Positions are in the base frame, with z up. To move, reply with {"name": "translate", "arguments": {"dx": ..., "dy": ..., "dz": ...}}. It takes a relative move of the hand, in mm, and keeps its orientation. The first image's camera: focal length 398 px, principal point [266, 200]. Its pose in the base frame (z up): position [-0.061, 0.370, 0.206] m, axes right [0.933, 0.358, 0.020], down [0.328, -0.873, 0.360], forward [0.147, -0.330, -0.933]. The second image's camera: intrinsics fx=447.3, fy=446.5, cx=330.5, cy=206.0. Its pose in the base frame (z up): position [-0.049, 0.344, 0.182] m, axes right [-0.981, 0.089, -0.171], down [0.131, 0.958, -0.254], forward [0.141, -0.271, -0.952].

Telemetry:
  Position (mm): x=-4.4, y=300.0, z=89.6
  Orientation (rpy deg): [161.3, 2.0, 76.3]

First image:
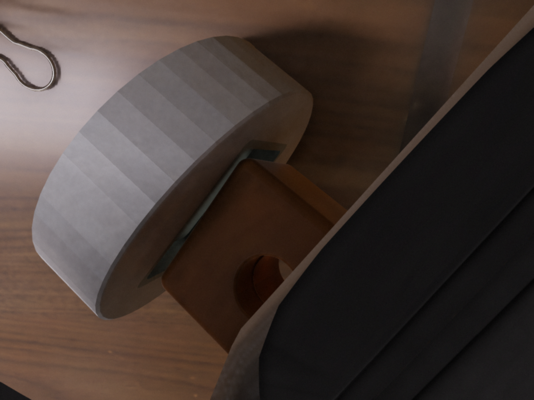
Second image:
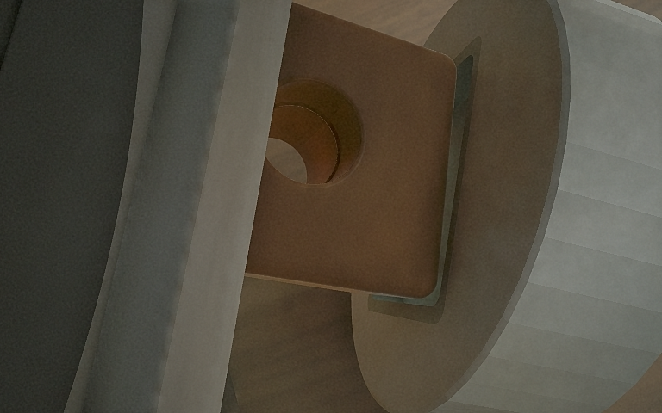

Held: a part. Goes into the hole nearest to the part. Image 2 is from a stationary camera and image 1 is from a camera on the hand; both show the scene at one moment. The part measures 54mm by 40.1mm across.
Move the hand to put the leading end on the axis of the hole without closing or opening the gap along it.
{"name": "translate", "arguments": {"dx": 1.3, "dy": -2.0, "dz": -4.2}}
